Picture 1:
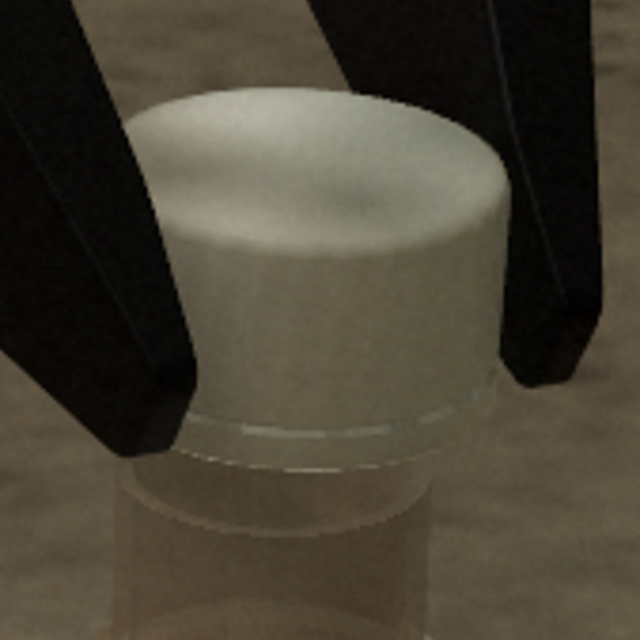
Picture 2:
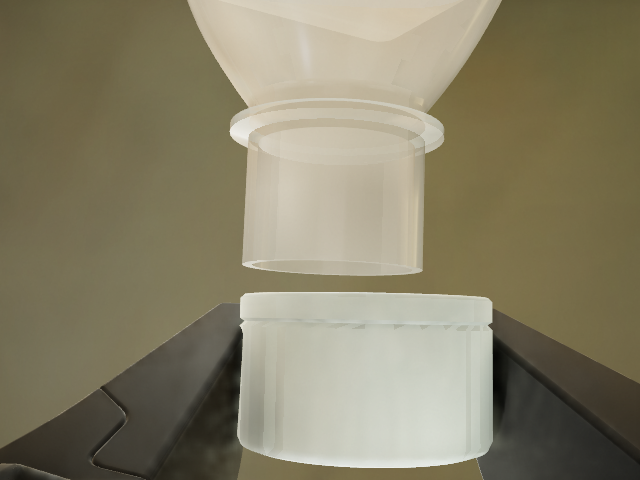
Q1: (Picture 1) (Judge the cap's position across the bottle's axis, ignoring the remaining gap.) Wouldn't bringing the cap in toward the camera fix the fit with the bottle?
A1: Yes
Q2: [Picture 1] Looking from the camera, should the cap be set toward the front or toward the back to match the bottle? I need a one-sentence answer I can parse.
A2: It should be set toward the front.
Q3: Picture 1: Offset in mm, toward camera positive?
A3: -6.7 mm
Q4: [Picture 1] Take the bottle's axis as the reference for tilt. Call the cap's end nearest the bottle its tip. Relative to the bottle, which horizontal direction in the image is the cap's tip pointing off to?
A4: Left
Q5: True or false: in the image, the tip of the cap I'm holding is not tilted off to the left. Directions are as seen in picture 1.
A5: False
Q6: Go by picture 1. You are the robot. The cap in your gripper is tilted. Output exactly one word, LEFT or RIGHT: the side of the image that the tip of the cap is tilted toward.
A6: LEFT
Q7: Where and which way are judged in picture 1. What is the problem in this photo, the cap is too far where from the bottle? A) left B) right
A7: B
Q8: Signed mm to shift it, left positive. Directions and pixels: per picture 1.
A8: 1.2 mm
